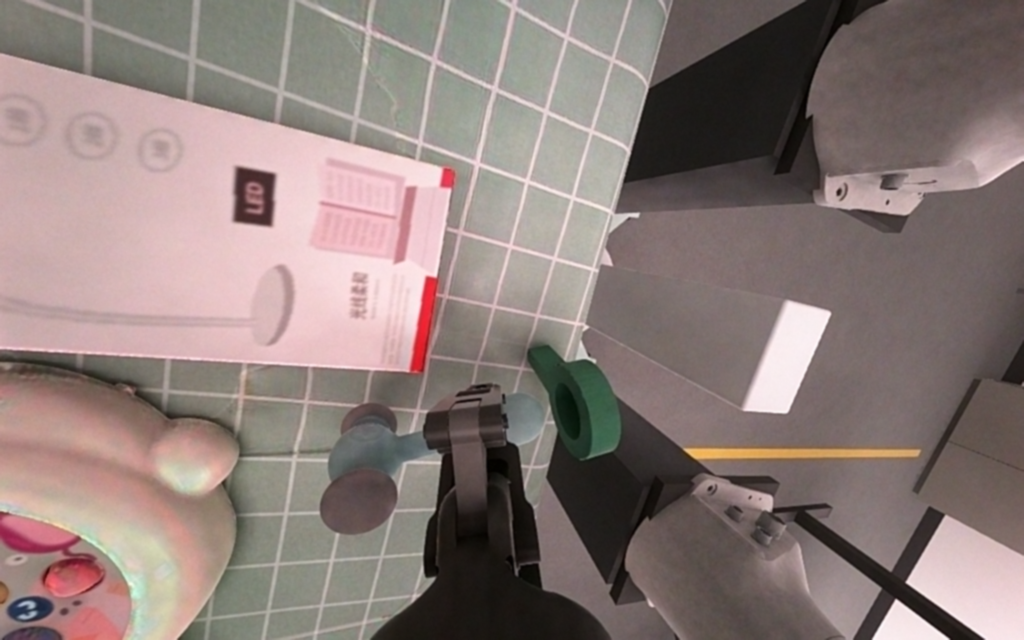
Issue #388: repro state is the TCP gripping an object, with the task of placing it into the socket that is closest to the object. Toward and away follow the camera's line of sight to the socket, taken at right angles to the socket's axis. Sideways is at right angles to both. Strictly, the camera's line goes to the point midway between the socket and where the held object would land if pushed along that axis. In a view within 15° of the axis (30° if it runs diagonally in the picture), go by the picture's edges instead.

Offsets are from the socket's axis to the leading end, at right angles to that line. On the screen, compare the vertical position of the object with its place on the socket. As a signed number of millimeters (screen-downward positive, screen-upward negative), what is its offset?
-3.2 mm
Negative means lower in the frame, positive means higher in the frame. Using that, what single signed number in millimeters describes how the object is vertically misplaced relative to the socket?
+3.2 mm
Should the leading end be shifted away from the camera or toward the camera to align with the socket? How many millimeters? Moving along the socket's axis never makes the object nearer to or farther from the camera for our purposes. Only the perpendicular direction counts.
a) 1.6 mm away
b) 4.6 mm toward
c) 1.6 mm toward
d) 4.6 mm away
b
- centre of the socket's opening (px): (566, 410)
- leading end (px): (543, 411)
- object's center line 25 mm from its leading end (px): (507, 420)
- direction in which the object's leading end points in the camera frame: [0.95, -0.16, 0.28]
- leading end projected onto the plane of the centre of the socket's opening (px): (563, 406)
